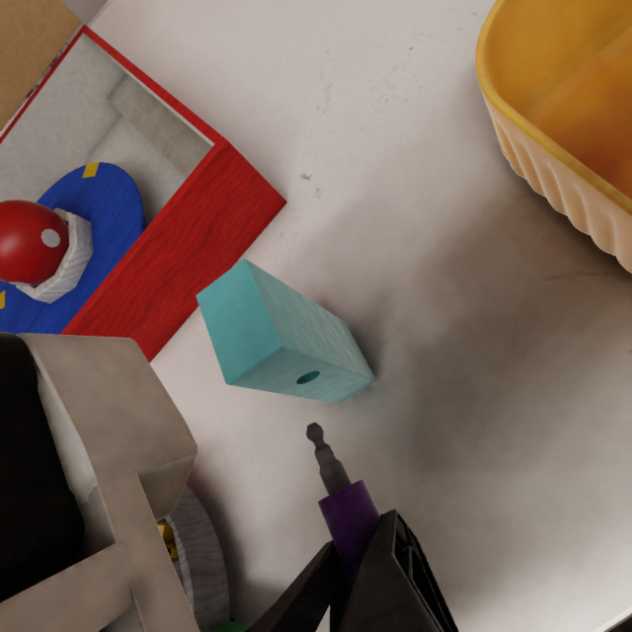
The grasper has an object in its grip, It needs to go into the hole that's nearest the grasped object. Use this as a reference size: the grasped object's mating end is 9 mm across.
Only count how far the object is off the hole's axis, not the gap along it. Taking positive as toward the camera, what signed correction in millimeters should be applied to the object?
-8.4 mm
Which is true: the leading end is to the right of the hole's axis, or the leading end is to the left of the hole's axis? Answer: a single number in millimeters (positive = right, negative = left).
-6.2
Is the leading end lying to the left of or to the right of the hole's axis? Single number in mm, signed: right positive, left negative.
-6.2
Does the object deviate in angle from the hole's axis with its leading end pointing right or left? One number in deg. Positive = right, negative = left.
0
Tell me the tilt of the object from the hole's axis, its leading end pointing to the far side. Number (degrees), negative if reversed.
-3
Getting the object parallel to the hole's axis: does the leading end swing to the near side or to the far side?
Far side
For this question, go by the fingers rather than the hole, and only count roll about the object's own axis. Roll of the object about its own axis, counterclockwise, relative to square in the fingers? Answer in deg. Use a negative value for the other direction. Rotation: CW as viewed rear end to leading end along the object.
-20
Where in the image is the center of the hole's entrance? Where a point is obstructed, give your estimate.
[308, 377]
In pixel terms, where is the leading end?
[311, 424]
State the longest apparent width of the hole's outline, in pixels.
25
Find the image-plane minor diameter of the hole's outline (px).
8
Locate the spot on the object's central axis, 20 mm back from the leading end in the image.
[334, 476]
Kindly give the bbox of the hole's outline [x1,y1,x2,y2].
[296, 371, 319, 384]
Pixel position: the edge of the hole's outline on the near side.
[306, 373]
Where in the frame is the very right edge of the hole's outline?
[319, 372]
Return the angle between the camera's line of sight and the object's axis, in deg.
80
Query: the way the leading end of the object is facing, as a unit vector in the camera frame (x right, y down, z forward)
[-0.41, -0.82, 0.39]
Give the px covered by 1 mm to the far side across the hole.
0.8
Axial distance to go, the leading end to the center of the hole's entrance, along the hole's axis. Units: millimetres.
20.2 mm
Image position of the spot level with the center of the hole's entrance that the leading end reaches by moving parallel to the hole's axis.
[291, 377]
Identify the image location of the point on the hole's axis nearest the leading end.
[328, 421]
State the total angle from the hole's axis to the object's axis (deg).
3
